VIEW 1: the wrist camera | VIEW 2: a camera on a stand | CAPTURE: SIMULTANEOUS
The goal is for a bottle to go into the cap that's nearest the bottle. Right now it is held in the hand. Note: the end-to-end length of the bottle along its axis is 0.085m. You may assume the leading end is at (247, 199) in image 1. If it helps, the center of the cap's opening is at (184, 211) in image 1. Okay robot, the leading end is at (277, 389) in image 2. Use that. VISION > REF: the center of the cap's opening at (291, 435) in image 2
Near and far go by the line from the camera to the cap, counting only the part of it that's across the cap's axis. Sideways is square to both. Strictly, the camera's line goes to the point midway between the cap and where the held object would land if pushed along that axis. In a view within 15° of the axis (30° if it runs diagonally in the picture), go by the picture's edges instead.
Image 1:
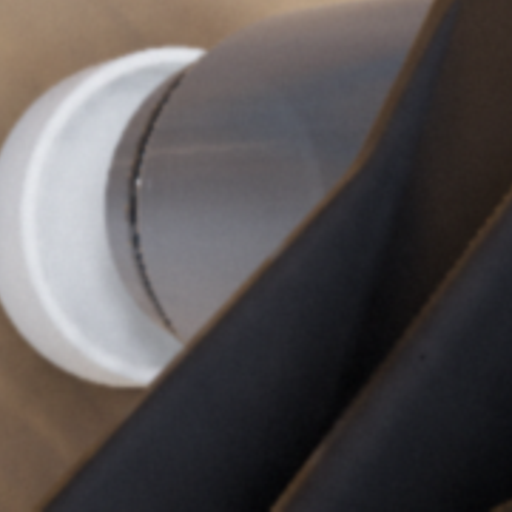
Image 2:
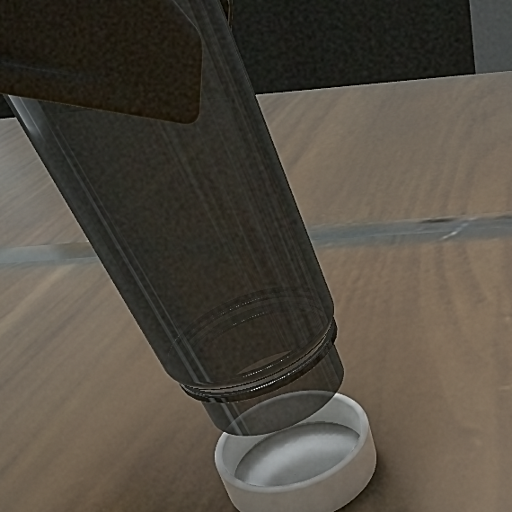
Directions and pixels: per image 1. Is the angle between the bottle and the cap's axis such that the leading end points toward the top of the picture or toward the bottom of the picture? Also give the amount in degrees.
up, 4 deg
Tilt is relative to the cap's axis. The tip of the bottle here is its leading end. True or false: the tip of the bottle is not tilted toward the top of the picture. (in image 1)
False
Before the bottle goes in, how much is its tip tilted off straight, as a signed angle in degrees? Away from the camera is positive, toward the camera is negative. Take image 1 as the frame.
+4°
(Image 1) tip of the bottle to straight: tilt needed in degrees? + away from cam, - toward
-4°
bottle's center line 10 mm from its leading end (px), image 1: (292, 199)
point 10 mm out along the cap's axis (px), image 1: (230, 204)
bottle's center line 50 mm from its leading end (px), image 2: (170, 164)
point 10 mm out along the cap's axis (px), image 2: (280, 401)
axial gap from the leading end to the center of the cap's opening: 13 mm
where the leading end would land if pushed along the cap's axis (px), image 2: (292, 435)
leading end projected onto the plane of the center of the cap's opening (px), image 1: (186, 210)
